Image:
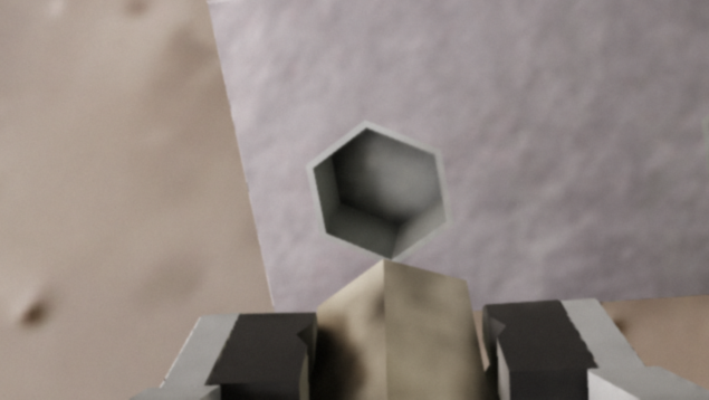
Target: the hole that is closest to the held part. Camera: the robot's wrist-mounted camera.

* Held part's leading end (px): (399, 326)
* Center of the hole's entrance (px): (379, 194)
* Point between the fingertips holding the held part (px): (401, 354)
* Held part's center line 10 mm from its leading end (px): (403, 393)
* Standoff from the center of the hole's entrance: 36 mm
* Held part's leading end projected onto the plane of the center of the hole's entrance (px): (422, 203)
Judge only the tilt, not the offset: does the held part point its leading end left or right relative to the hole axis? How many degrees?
12° left
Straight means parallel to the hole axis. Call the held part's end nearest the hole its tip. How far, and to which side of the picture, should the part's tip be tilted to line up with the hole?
12° to the right
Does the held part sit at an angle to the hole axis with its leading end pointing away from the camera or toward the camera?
Toward
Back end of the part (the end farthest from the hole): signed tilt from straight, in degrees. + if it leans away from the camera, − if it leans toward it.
8°
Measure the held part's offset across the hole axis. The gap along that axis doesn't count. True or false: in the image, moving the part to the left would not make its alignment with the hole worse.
True
